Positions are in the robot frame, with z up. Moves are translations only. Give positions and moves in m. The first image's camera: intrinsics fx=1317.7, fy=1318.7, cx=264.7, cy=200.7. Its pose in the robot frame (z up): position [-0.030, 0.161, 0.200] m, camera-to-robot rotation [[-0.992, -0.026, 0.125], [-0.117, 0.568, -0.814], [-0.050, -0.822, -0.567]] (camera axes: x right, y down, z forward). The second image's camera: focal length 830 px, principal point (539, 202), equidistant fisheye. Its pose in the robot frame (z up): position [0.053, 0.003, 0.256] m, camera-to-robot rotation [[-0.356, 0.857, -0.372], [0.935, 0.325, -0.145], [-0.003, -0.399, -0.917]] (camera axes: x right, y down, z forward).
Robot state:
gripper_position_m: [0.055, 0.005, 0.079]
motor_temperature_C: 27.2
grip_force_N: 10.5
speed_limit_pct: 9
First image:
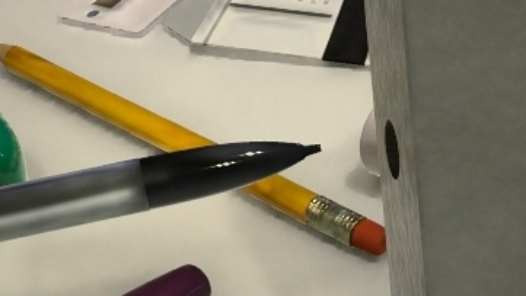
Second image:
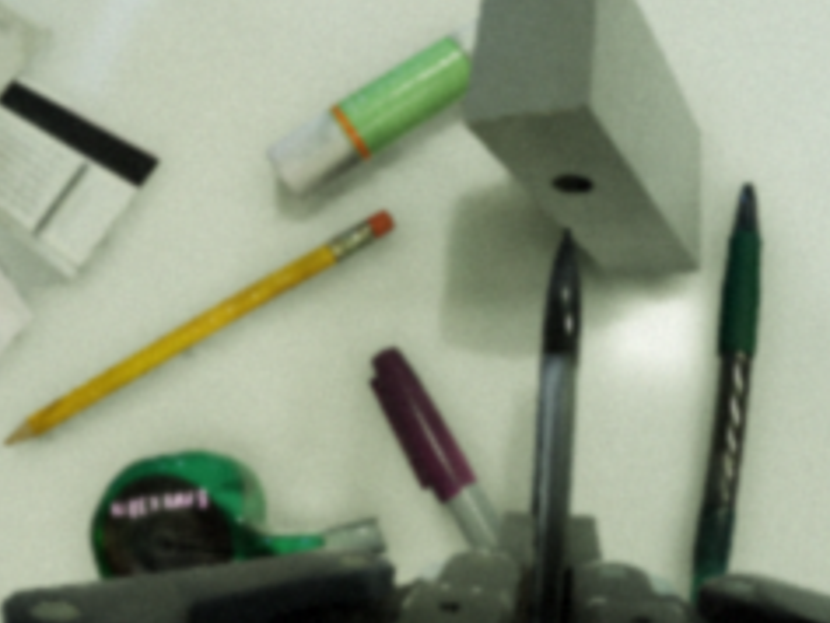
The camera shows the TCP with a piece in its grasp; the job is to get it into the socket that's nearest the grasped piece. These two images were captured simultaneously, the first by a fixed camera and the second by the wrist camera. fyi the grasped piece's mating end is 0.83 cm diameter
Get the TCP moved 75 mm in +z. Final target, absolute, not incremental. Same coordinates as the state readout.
[0.055, 0.005, 0.154]

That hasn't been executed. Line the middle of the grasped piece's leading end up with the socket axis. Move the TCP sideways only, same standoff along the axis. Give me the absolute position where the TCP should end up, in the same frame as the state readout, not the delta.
[0.055, 0.005, 0.077]

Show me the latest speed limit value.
9%
